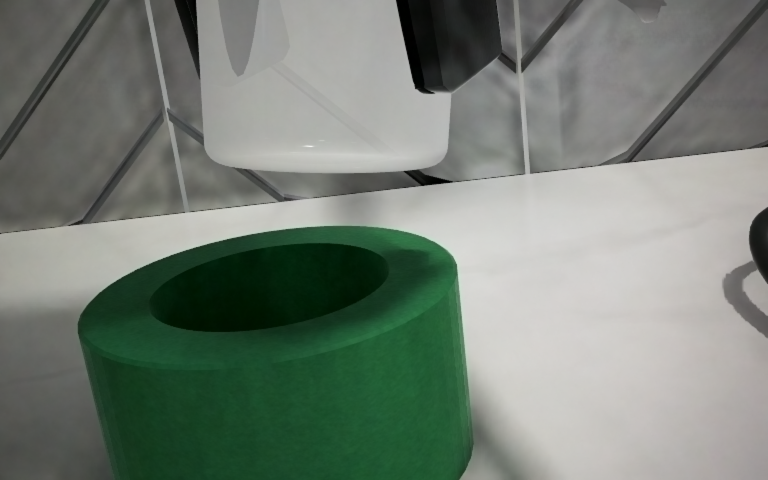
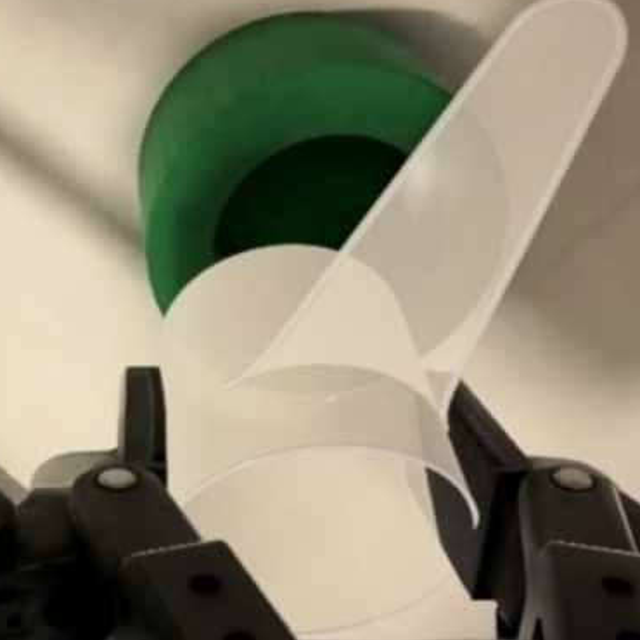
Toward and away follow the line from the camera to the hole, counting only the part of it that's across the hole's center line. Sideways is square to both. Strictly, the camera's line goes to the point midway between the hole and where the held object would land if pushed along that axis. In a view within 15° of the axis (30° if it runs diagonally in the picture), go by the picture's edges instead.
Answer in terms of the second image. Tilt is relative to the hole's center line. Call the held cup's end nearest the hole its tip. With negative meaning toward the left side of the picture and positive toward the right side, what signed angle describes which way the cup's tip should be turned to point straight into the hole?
-6°
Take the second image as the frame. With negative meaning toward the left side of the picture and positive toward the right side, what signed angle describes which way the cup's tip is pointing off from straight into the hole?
+6°
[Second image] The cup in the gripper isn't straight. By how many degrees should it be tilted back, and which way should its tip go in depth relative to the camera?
9°, tip away from the camera
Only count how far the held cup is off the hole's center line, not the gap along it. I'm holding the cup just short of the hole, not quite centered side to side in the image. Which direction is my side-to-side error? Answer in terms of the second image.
Leftward.
